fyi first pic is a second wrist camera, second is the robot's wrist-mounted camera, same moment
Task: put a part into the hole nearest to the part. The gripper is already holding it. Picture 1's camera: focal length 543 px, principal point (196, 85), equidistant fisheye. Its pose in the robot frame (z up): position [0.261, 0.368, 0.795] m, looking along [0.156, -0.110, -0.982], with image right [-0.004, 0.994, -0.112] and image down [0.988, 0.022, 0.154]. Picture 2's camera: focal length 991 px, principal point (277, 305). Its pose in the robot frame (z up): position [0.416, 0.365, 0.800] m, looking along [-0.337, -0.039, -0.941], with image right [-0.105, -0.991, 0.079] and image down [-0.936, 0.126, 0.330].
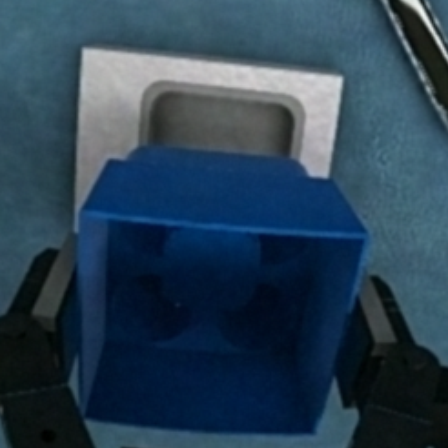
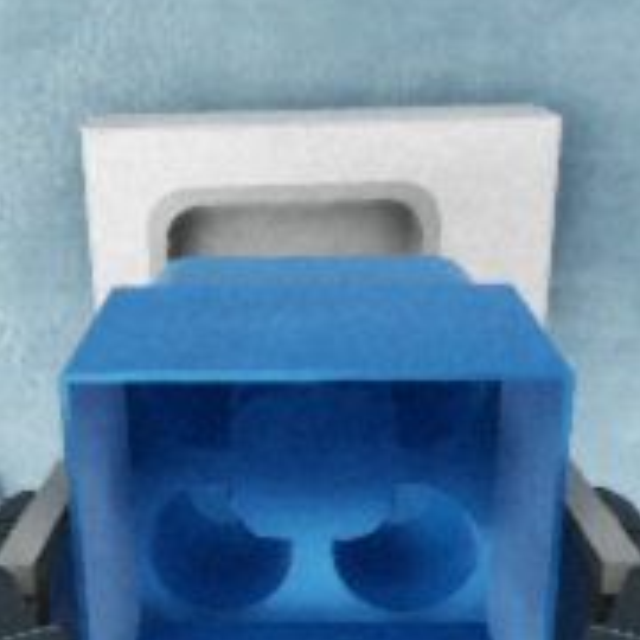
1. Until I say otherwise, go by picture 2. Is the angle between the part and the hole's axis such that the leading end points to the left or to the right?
Right
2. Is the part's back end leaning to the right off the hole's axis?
No
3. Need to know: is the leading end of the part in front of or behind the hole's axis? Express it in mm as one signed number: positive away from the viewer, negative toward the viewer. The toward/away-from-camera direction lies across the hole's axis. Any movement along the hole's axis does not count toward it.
-6
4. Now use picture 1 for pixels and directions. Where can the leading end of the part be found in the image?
(209, 237)
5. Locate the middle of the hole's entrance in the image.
(216, 166)
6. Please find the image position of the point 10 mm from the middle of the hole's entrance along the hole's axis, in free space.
(214, 174)
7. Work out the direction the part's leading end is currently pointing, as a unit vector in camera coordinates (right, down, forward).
[0.01, -0.18, 0.98]
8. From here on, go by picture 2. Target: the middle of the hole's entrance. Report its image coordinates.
(296, 324)
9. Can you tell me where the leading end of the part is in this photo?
(311, 409)
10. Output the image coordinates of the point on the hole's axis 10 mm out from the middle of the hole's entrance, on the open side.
(300, 339)
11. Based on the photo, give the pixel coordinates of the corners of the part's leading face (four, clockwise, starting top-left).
(142, 256), (479, 254), (464, 548), (160, 548)
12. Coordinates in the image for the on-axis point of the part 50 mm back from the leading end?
(314, 562)
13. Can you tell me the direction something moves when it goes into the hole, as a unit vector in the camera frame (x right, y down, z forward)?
[-0.08, -0.33, 0.94]
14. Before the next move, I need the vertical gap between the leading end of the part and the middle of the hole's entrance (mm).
59 mm
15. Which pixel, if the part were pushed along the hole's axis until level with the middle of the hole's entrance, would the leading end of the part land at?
(283, 304)
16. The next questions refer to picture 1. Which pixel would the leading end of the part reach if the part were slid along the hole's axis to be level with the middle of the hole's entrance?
(222, 179)
